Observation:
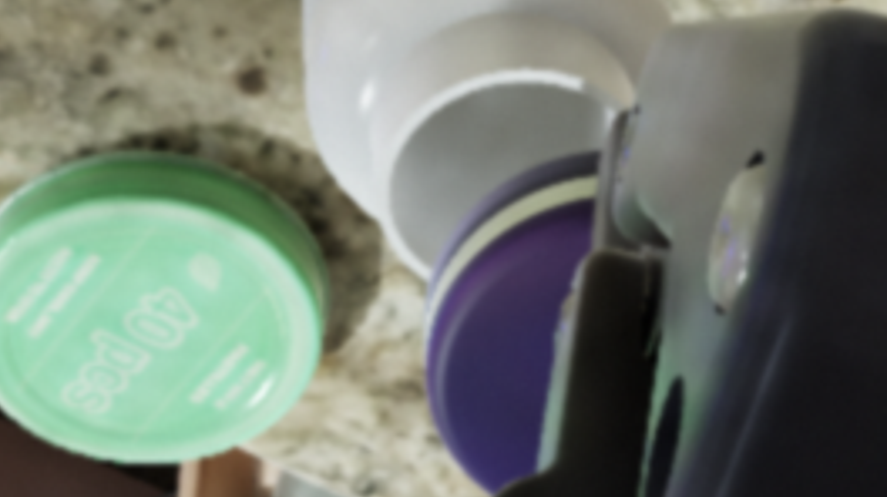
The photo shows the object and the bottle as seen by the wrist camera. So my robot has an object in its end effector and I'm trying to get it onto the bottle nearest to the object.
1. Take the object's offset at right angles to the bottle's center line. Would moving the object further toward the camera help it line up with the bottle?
Yes
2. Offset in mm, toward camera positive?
-2.8 mm
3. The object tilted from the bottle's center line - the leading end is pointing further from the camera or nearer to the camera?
further
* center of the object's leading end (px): (606, 310)
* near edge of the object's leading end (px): (572, 151)
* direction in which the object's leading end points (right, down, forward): [-0.06, -0.45, 0.89]
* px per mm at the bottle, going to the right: 8.3
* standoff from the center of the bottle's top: 21.8 mm
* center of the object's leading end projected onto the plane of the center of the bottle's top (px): (577, 196)
